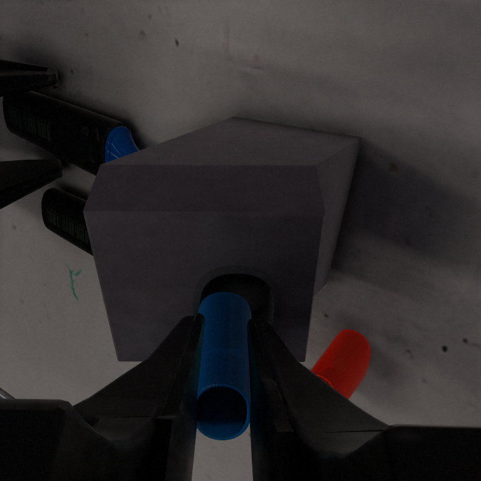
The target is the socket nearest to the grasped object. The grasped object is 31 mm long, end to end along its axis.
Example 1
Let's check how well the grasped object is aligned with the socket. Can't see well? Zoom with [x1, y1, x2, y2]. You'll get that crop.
[130, 210, 370, 450]
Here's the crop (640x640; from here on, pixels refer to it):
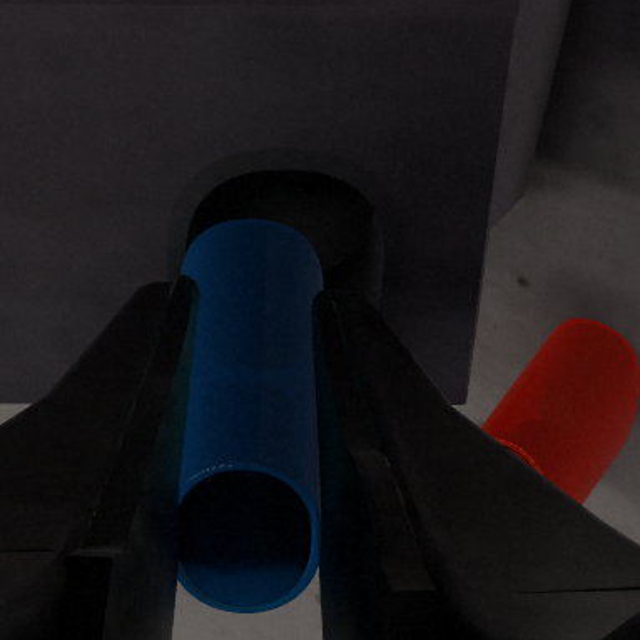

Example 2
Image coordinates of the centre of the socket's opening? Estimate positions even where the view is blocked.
(284, 275)

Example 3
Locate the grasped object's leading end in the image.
(252, 301)

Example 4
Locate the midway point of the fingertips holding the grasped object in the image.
(251, 278)

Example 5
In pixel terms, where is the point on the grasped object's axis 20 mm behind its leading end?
(246, 450)

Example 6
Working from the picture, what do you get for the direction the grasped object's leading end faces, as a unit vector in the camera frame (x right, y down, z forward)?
[0.00, -0.64, 0.77]

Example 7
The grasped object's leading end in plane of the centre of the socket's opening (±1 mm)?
Yes

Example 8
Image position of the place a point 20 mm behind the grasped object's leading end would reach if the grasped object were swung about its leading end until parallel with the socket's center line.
(247, 451)

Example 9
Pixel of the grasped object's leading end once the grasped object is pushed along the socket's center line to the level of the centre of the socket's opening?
(252, 298)

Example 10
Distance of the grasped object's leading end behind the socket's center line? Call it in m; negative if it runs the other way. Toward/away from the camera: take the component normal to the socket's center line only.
0.004

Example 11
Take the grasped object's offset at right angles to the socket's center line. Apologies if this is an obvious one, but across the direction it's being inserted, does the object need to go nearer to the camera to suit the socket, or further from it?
nearer

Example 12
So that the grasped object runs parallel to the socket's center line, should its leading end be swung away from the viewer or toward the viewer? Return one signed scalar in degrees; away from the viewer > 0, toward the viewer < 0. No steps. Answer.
0
